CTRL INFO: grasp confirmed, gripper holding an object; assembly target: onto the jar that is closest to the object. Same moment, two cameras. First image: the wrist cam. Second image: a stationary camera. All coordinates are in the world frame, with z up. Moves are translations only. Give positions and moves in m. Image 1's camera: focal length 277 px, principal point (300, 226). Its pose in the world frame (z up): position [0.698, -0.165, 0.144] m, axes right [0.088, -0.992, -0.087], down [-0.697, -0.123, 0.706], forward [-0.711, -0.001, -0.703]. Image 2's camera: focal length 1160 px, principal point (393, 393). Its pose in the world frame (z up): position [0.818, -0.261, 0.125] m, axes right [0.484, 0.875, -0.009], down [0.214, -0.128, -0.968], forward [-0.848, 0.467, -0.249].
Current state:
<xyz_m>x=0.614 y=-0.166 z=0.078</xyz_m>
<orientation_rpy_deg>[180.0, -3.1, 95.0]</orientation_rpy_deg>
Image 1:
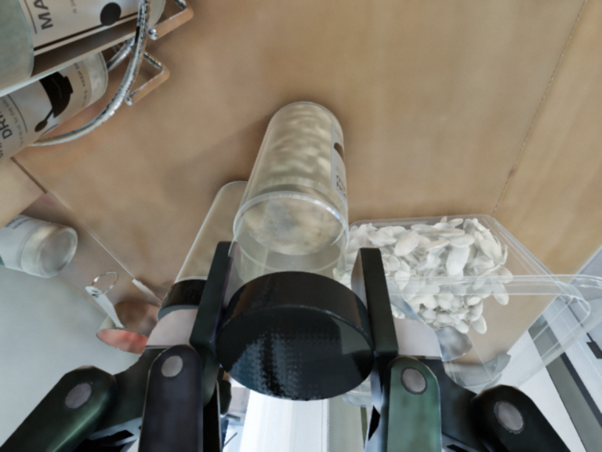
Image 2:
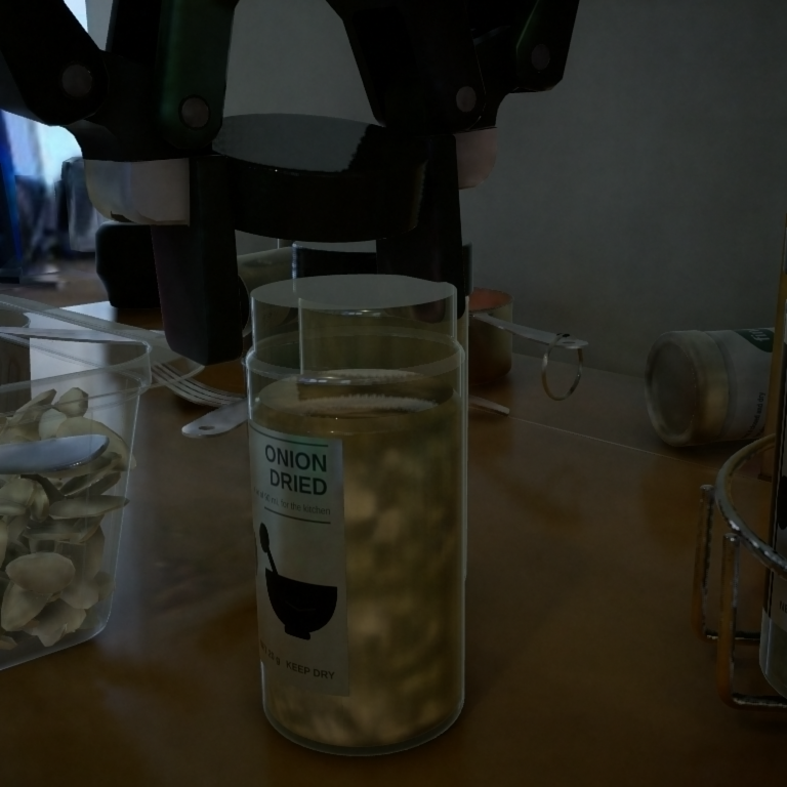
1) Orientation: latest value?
[180.0, -3.1, 95.0]
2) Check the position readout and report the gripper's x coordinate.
0.614 m
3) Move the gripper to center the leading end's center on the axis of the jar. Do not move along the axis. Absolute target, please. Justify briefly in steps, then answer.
Now at x=0.614 y=-0.166 z=0.078
Move by x=0.008 y=0.006 z=0.000
x: 0.614 + 0.008 = 0.622
y: -0.166 + 0.006 = -0.160
z: 0.078 + 0.000 = 0.078
So: x=0.622 y=-0.160 z=0.078
